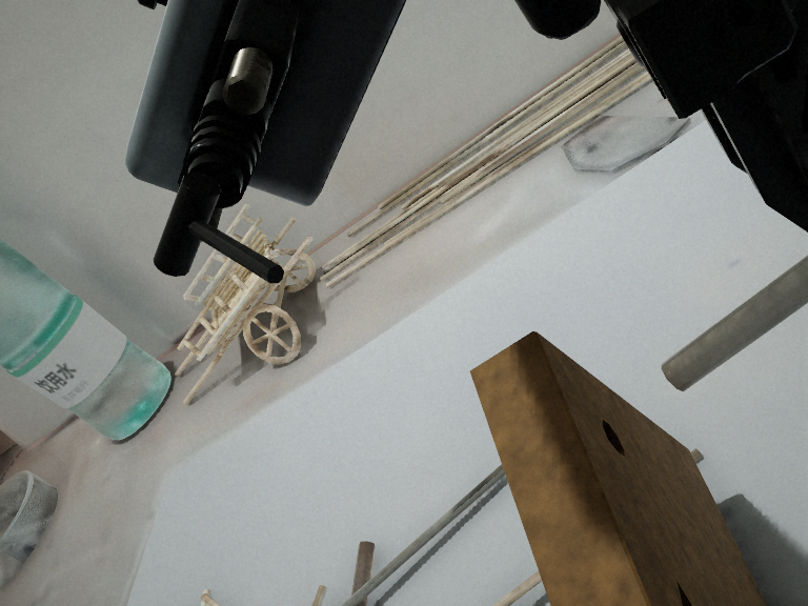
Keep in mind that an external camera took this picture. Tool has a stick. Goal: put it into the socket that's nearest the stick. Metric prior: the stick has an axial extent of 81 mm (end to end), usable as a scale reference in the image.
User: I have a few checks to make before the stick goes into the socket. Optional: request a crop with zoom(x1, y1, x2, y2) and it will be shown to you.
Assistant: zoom(438, 190, 808, 560)
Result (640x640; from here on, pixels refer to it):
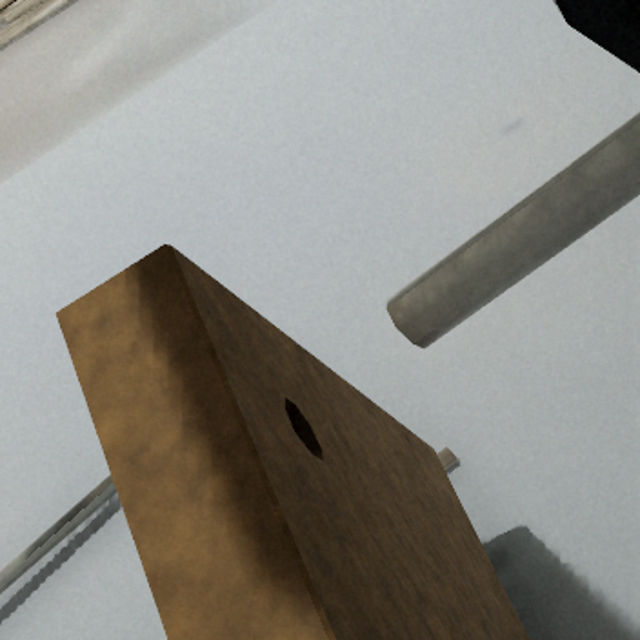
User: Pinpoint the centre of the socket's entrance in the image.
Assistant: x=303, y=429
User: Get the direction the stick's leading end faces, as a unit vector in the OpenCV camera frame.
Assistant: [-0.64, 0.61, 0.46]
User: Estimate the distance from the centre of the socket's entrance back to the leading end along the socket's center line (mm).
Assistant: 17.5 mm
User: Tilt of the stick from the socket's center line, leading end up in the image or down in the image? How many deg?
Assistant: Down, 6 degrees
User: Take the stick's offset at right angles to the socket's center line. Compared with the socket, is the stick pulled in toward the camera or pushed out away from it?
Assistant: Pulled in
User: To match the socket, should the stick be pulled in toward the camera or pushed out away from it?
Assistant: Pushed out
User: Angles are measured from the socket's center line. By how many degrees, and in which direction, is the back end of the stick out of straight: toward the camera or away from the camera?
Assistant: 9°, toward the camera
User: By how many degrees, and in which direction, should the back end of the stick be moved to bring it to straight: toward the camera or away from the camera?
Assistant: 9°, away from the camera
